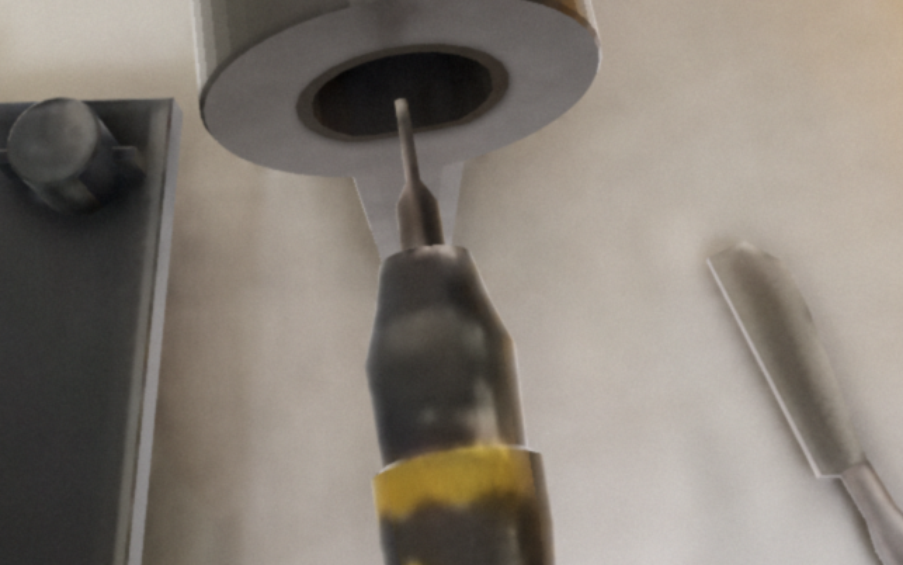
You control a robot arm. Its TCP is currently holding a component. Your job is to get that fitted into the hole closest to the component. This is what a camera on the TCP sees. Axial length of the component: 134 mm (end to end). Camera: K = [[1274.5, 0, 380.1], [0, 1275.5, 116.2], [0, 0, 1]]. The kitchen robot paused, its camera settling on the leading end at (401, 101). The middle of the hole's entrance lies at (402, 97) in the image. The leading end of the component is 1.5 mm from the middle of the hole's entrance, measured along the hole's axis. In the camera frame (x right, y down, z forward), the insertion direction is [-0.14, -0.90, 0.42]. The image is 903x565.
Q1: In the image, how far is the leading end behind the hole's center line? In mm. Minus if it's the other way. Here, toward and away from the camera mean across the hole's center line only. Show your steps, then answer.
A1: Leading end at (401, 101), hole at (402, 97)
Gap along the axis ≈ 1.5 mm
Pushed straight in, it lands at (399, 87)
Its miss has a component of 10.1 px toward the viewer
Scale that way ≈ 4.34 px/mm
Offset = 10.1 / 4.34 = 2.3 mm
Answer: -2.3
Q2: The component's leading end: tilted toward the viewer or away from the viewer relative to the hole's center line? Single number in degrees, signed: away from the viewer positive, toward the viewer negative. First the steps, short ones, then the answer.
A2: If it were straight, the component would be seen about 65° from end-on
It's seen about 65° from end-on
Its back end leans 65 - 65 = 0°
Answer: 0
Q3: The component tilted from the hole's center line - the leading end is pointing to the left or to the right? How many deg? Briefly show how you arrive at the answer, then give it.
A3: Leading end at (401, 101)
30 mm back along its center line: (446, 402)
If it were straight, that would be at (450, 401)
The difference has a component of 4.4 px to the left
At about 11.23 px/mm, that's 4.4 / 11.23 = 0.4 mm
Its back end leans asin(0.4 / 30) = 1° that way, so its leading end points to the right
Answer: Right, 1°
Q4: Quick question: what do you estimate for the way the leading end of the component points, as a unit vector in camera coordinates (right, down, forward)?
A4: [-0.13, -0.90, 0.42]
